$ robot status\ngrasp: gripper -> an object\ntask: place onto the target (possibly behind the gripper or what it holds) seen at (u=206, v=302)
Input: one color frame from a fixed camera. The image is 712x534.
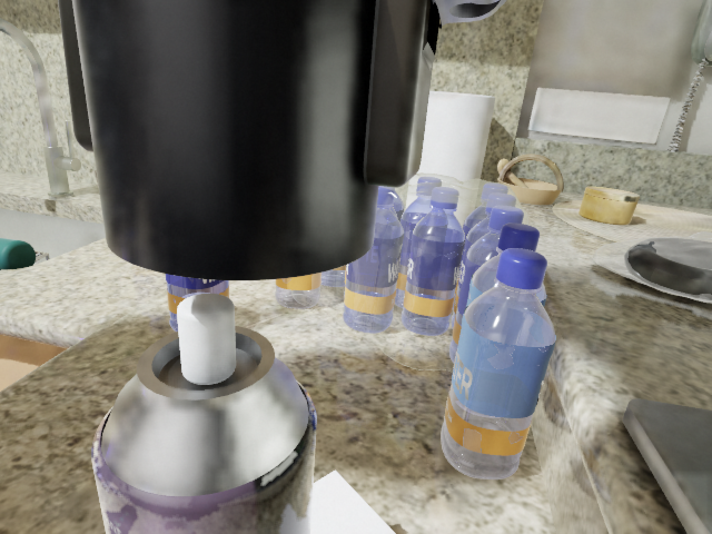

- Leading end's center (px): (249, 231)
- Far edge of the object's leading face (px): (243, 201)
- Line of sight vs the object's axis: 72°
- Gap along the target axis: 17.0 mm
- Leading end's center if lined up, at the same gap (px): (202, 228)
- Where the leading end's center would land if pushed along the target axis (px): (250, 305)
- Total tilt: 0°
